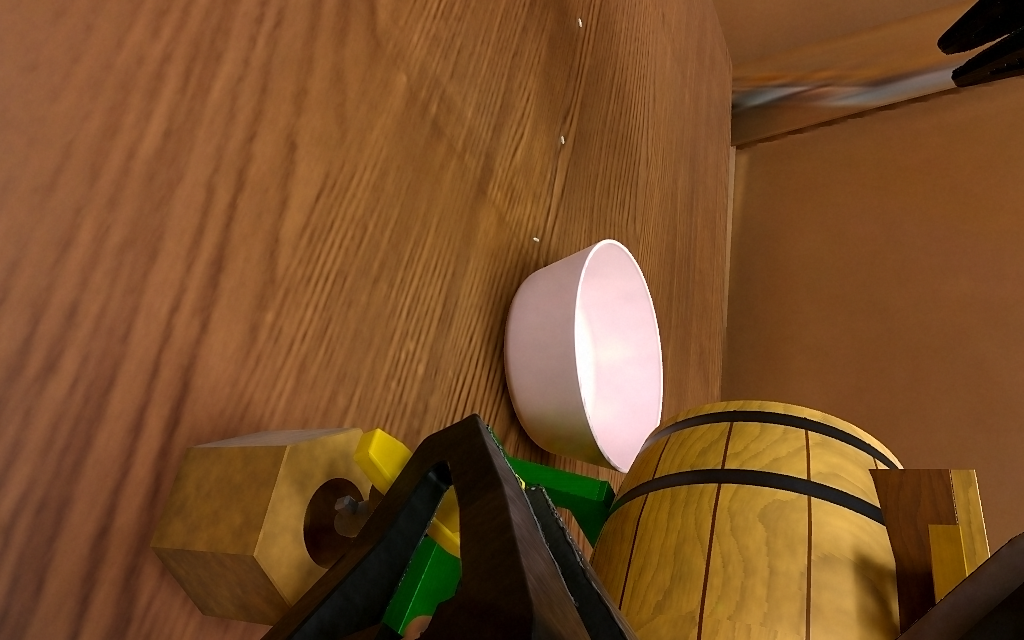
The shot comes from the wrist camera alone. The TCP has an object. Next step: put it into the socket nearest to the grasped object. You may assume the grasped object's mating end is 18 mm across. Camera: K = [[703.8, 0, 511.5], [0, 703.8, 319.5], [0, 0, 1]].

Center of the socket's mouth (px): [336, 522]
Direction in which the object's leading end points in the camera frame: [-0.83, 0.35, 0.44]
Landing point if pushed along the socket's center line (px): [332, 523]
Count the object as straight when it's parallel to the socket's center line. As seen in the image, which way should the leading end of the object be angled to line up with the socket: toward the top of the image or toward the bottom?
top
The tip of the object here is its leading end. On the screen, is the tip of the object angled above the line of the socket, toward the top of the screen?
No
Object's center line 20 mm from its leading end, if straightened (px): [401, 527]
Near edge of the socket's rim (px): [303, 521]
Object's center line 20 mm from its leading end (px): [398, 506]
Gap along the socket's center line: 3.2 mm
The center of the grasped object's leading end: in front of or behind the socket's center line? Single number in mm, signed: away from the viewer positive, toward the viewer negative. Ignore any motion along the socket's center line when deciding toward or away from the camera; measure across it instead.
-1.5
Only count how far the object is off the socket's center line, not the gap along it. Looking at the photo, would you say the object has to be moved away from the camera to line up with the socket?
Yes
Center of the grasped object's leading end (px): [341, 524]
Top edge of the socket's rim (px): [341, 477]
